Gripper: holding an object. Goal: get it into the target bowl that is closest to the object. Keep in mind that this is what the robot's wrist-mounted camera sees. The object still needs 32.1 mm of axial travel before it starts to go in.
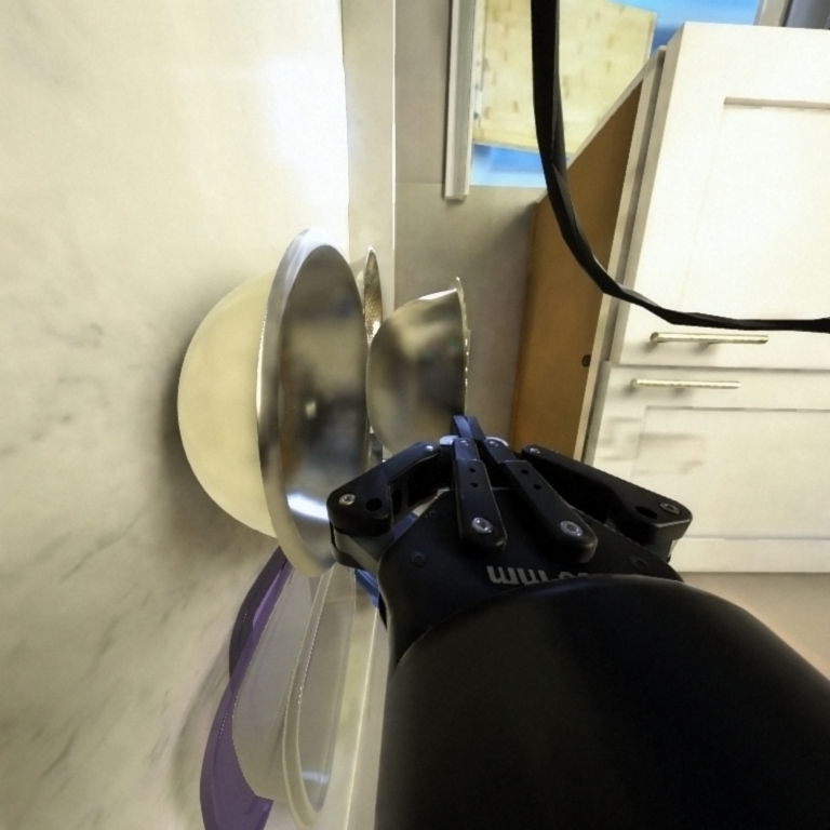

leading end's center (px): [373, 385]
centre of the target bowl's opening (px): [339, 406]
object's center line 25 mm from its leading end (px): [397, 385]
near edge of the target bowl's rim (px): [265, 416]
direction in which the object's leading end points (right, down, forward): [-1.00, -0.02, -0.01]
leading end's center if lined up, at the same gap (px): [371, 407]
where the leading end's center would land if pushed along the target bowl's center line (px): [342, 384]
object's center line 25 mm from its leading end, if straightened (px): [397, 385]

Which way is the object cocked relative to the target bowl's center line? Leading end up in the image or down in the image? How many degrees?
0.2° up

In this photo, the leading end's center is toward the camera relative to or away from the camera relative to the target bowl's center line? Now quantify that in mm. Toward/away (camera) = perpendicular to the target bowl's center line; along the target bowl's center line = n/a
Can't tell exactly from this view: somewhere between 1.0 mm away and 16.0 mm away. A closer look or another angle would help.
